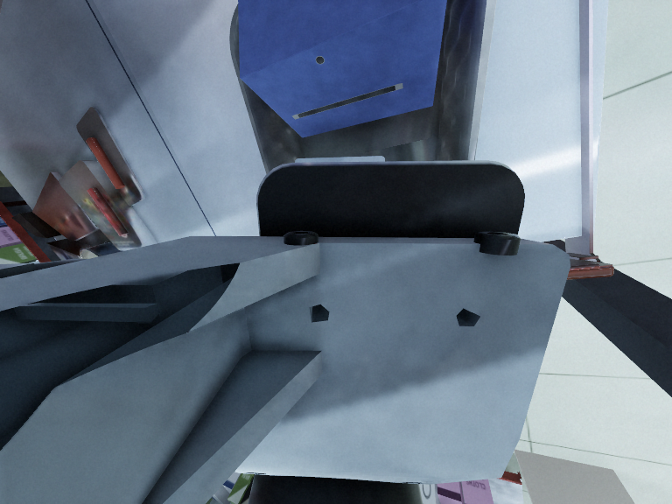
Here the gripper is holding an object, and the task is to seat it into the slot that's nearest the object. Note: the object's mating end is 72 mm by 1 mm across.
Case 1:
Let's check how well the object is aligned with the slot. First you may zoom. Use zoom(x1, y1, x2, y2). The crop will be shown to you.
zoom(220, 40, 420, 240)
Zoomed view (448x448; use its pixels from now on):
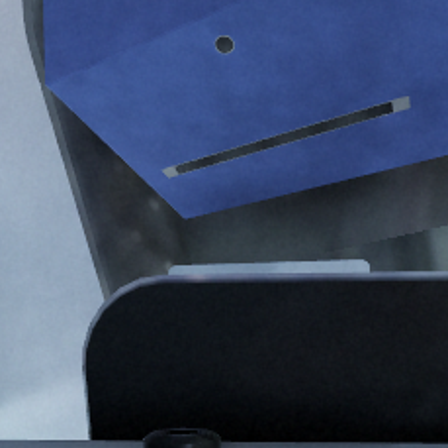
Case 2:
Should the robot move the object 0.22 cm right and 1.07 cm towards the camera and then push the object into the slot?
No. Roll the object 19.2 degrees counterclockwise, as seen from its tail end. Then make that move, and guide it straight in.
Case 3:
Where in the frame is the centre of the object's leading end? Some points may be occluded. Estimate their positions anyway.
[267, 263]
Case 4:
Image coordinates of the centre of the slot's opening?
[273, 141]
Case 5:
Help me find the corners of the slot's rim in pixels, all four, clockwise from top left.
[172, 166], [391, 101], [393, 112], [179, 174]
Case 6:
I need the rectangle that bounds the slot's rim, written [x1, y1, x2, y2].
[172, 101, 393, 174]
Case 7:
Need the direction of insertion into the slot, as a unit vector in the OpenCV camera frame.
[-0.01, -1.00, -0.03]
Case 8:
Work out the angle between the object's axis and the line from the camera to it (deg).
66.4 degrees
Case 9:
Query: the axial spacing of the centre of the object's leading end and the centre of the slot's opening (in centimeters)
3.45 cm
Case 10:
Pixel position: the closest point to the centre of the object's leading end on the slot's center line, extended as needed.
[274, 248]
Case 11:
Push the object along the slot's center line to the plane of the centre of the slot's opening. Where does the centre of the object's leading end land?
[267, 163]
